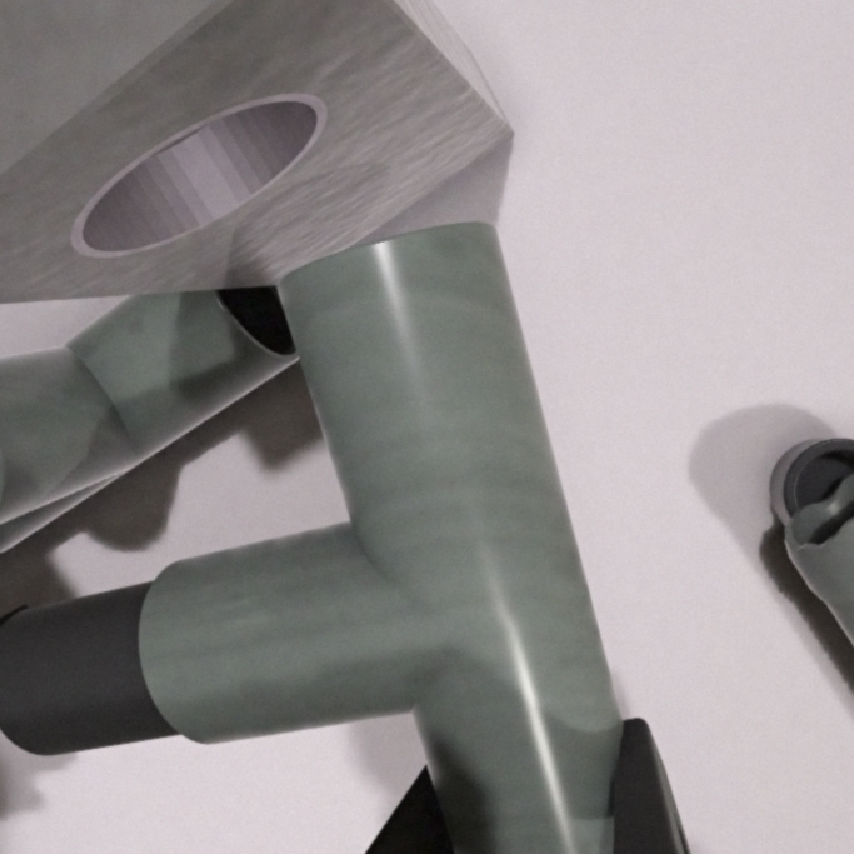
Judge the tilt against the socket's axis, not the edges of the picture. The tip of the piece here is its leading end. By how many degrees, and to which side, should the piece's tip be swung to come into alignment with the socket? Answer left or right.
15 degrees, left
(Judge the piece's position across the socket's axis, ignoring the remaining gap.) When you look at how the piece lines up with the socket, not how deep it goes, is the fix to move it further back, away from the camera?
No
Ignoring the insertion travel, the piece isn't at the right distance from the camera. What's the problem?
It's too far from the camera.
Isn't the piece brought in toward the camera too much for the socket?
No
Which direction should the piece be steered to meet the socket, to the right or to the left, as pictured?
It should be steered to the left.
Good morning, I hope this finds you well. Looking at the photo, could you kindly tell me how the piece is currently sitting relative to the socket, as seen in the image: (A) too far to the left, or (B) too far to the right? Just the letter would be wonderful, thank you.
B
